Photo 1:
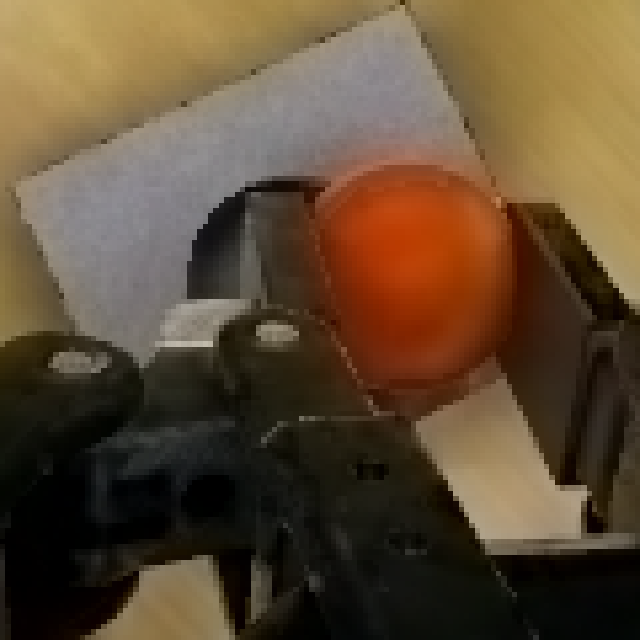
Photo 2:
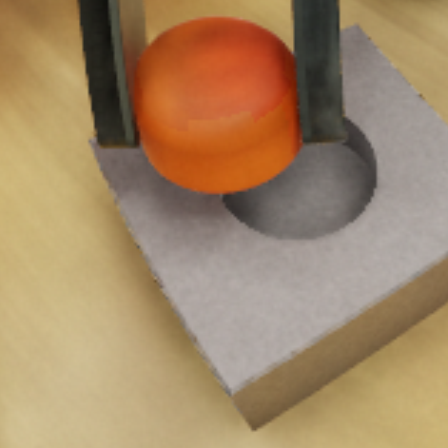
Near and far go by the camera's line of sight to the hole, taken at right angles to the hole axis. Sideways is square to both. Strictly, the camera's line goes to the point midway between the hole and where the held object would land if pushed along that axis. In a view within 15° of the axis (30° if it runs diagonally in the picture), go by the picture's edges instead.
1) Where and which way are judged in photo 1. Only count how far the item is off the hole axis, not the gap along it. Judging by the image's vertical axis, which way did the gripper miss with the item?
Up
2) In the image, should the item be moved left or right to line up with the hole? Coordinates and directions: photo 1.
Left
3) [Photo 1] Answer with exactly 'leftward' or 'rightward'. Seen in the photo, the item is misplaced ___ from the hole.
rightward
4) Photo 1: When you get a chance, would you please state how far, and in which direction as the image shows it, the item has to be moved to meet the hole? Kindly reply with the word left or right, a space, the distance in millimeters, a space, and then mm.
left 11.6 mm
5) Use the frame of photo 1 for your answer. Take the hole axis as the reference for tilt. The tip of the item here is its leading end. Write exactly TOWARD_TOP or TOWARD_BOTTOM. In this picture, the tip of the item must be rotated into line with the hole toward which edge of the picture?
TOWARD_BOTTOM
